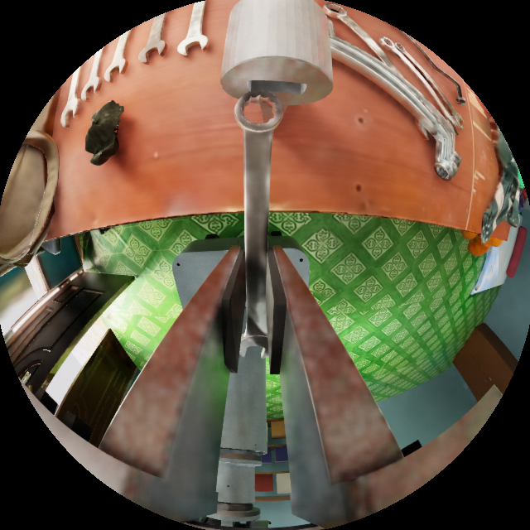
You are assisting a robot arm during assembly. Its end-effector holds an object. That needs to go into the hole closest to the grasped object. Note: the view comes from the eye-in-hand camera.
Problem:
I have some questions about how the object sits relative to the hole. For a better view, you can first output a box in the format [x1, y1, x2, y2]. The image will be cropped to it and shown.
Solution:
[210, 30, 420, 240]
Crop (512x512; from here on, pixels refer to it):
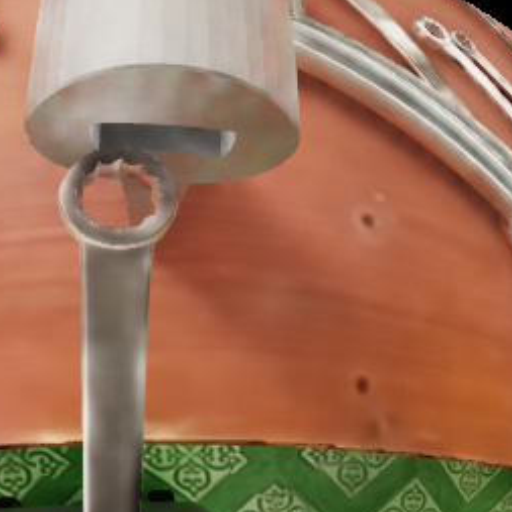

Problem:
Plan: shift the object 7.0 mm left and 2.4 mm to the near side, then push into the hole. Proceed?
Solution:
Not yet. That move goes the wrong way. Twist the object 5° counterclockwise, as seen from its back end. Shift the object 7.0 mm right and 2.4 mm to the near side. Then guide it straight in.

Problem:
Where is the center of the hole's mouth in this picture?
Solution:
x=161, y=138

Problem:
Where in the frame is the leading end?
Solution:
x=119, y=152

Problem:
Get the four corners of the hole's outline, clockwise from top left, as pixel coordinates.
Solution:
x=87, y=123, x=238, y=132, x=226, y=157, x=92, y=150

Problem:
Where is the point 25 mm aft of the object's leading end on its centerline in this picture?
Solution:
x=115, y=279

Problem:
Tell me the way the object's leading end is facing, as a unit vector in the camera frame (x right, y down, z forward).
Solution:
[0.02, -0.90, -0.44]

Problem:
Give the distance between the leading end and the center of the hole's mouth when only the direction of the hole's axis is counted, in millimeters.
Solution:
2.1

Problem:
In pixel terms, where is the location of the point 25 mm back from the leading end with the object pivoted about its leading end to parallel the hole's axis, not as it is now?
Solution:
x=114, y=279

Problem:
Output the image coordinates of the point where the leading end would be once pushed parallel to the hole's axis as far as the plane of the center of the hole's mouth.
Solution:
x=120, y=143
